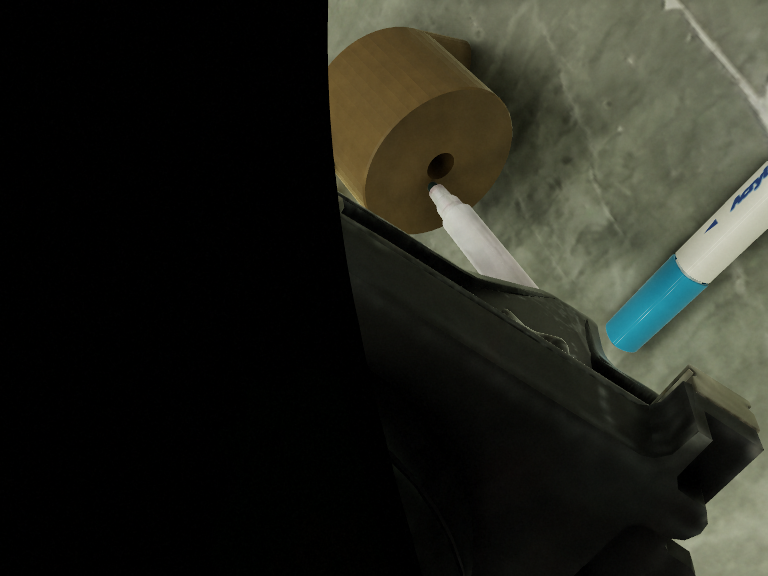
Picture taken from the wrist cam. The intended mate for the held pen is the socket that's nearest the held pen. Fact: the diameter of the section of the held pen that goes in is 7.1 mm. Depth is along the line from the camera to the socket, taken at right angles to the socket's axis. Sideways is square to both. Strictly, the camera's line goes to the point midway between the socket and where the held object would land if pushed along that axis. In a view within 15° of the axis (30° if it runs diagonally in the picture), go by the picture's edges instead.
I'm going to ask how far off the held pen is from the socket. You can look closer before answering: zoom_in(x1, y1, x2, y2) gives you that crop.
zoom_in(370, 130, 500, 260)
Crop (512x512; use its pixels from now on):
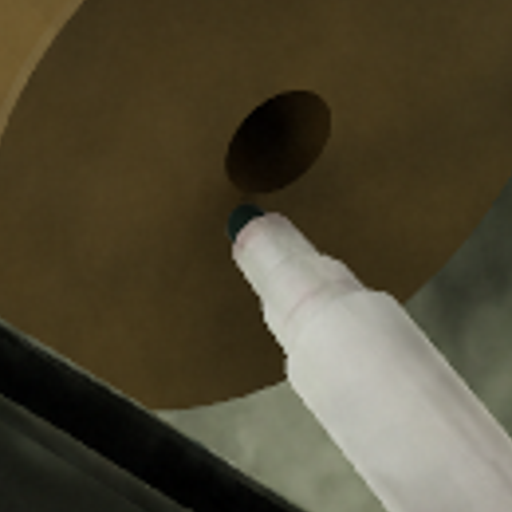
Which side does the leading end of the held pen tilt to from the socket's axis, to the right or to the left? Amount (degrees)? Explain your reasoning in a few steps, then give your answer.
Leading end at x=238, y=212
30 mm back along its center line: x=447, y=473
If it were straight, that would be at x=468, y=468
The difference has a component of 18.8 px to the left
At about 15.2 px/mm, that's 18.8 / 15.2 = 1.2 mm
Its rear end leans asin(1.2 / 30) = 2° that way, so its leading end points to the right
=> 2° right
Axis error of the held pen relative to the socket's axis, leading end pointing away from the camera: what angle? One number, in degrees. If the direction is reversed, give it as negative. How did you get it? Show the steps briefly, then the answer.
If it were straight, the held pen would be seen about 50° from end-on
It's seen about 47° from end-on
Its rear end leans 50 - 47 = 3° nearer to the camera, so its leading end points further from the camera
=> 3
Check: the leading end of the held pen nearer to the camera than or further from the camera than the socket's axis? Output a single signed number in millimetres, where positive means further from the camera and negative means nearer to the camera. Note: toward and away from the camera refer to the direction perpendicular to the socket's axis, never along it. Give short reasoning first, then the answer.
Leading end at x=238, y=212, socket at x=278, y=142
Gap along the axis ≈ 0.5 mm
Pushed straight in, it lands at x=235, y=208
Its miss has a component of 18.7 px further from the camera
Scale that way ≈ 9.12 px/mm
Offset = 18.7 / 9.12 = 2.1 mm
=> 2.1
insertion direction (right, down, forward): [-0.48, -0.64, 0.60]
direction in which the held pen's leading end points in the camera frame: [-0.43, -0.65, 0.62]
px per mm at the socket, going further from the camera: 9.2
